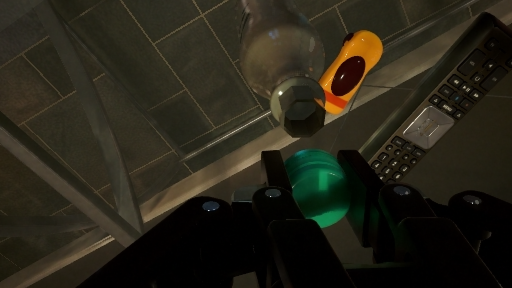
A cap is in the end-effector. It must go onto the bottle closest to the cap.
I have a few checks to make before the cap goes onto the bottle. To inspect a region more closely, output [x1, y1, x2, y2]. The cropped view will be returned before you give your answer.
[220, 90, 380, 250]
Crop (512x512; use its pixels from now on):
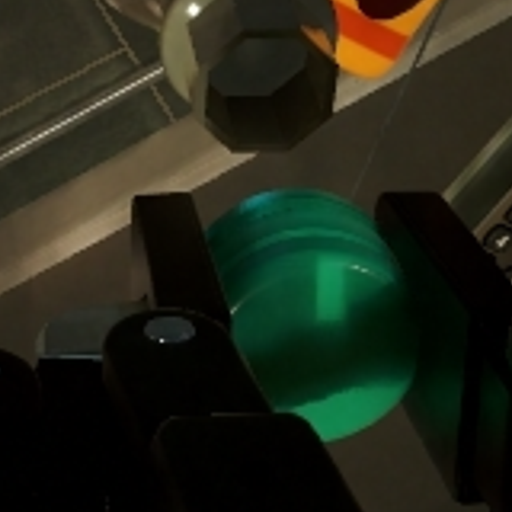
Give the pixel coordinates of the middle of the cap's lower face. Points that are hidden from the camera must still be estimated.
(287, 280)
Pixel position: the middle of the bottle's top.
(266, 93)
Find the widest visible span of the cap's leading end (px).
212 px
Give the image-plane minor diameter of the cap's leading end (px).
179 px
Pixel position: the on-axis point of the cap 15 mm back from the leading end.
(310, 348)
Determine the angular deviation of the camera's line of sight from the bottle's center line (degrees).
32.0°
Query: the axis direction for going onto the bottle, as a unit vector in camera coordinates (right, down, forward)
[-0.08, -0.55, 0.83]
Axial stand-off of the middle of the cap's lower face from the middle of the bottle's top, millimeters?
29.6 mm
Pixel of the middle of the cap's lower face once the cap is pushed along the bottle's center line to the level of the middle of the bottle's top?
(249, 150)
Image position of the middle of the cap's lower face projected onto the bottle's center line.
(308, 218)
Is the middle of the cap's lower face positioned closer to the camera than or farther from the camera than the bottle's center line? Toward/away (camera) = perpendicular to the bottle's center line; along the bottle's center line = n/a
Farther
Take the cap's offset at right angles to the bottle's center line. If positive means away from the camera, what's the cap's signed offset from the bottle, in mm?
+8.2 mm
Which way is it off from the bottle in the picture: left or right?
Left
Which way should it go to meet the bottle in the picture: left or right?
Right
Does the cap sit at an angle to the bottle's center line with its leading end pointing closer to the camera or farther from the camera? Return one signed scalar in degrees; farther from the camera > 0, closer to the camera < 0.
7.7
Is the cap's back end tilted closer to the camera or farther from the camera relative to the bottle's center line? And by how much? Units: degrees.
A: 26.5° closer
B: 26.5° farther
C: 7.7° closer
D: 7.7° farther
C
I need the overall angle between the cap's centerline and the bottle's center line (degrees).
7.8°
